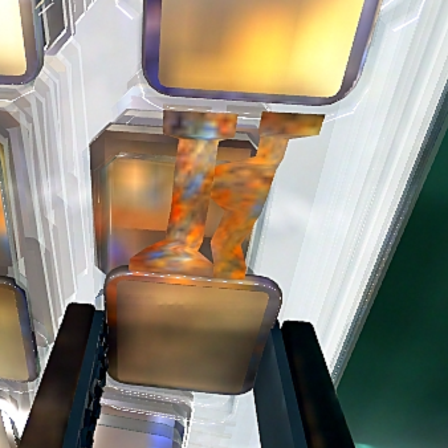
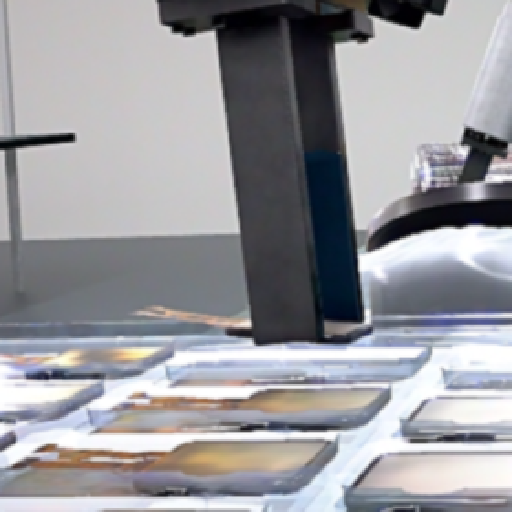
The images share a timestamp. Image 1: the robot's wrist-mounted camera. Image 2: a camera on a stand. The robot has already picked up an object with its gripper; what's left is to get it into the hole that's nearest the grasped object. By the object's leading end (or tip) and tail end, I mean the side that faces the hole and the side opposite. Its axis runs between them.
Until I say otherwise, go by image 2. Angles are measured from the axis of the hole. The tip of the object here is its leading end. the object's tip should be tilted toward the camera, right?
no

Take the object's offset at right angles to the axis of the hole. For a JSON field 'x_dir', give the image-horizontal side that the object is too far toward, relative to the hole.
right

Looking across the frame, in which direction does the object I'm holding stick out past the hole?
To the right.

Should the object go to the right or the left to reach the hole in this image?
The left

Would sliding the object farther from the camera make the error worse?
Yes

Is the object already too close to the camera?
No

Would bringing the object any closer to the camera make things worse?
No

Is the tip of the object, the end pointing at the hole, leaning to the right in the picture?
No

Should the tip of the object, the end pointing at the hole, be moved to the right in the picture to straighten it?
Yes
